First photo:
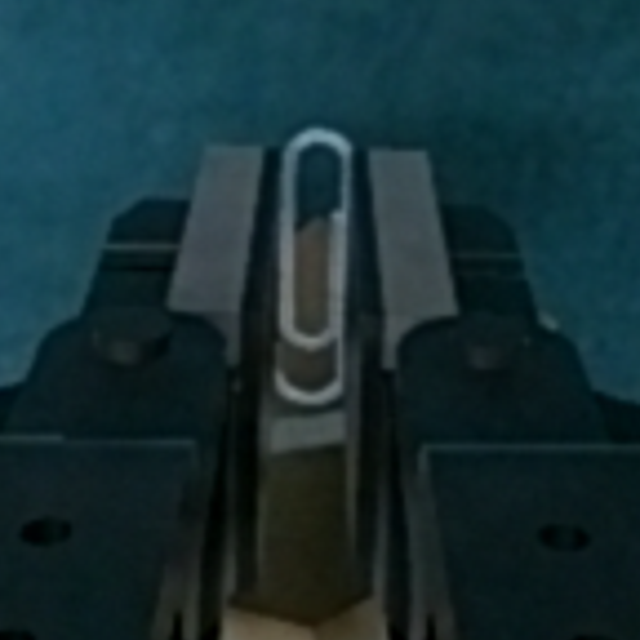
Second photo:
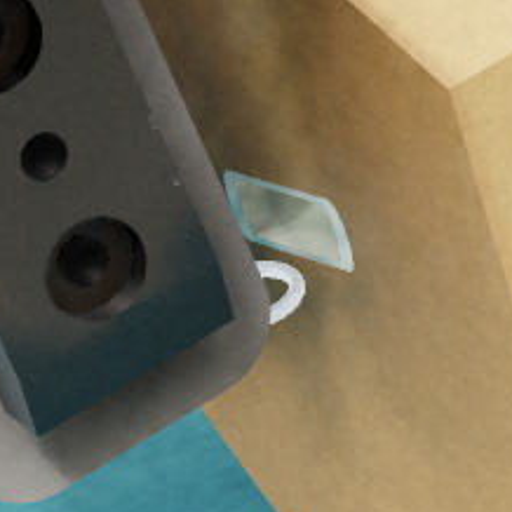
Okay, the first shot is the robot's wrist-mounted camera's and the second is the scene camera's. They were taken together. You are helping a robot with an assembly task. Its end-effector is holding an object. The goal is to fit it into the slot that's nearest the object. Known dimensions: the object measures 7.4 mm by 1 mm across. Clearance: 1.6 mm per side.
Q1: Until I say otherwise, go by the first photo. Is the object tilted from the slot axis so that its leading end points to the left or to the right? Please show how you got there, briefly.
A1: Leading end at [307, 403]
20 mm back along its center line: [313, 212]
If it were straight, that would be at [271, 216]
The difference has a component of 42.0 px to the right
At about 11.29 px/mm, that's 42.0 / 11.29 = 3.7 mm
Its rear end leans asin(3.7 / 20) = 11° that way, so its leading end points to the left
Final answer: left

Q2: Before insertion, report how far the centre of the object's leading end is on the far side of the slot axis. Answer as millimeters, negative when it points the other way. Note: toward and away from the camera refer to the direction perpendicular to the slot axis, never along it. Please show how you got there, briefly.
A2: The first photo: leading end at [307, 403], slot at [315, 430]
The second photo: leading end at [298, 272], slot at [287, 220]
Let g be the gap along the axis, d the offset away from the first photo's camera, and s the offset to the right in the first photo
s ≈ -0.2 mm
In the first photo it looks 2.5 mm out along the axis: 0.83 g + 0.56 d = 2.5
In the second photo it looks 3.2 mm across the axis (down is positive): 0.95 d - 0.33 s = 3.2
Solving: g = 0.8 mm, d = 3.3 mm
Final answer: +3.3

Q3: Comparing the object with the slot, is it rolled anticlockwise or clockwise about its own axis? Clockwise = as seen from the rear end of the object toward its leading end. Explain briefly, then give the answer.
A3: Across its leading end, its midline runs from [276, 401] to [339, 406]
Matched to the slot, that would run from [276, 403] to [339, 404]
So it's rolled about 6° clockwise
Final answer: clockwise
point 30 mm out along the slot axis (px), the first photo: [258, 138]
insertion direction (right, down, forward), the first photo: [0.14, 0.91, 0.39]
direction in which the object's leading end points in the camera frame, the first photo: [-0.05, 0.93, 0.37]
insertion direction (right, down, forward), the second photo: [0.77, -0.46, 0.44]
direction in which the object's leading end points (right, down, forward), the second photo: [0.86, -0.43, 0.28]
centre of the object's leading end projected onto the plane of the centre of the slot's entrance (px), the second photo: [307, 267]
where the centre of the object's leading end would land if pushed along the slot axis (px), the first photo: [309, 410]
